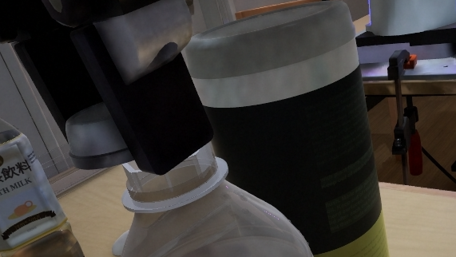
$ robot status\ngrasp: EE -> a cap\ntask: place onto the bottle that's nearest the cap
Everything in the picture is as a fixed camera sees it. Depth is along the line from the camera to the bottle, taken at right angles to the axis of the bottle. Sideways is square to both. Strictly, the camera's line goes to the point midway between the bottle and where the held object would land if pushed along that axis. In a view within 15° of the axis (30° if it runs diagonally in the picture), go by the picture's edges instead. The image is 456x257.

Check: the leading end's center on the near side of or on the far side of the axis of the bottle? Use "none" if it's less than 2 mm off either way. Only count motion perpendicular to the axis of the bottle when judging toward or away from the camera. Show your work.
Leading end at [127, 145], bottle at [165, 151]
Gap along the axis ≈ 3.9 mm
Pushed straight on, it lands at [132, 158]
Its miss has a component of 4.7 px to the far side
Scale that way ≈ 1.09 px/mm
Offset = 4.7 / 1.09 = 4.3 mm
=> Far side
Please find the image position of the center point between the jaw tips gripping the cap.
[143, 151]
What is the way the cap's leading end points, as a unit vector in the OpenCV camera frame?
[0.22, 0.89, 0.39]
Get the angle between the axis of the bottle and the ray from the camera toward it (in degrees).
72 degrees
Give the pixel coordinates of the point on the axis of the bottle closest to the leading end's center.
[160, 139]
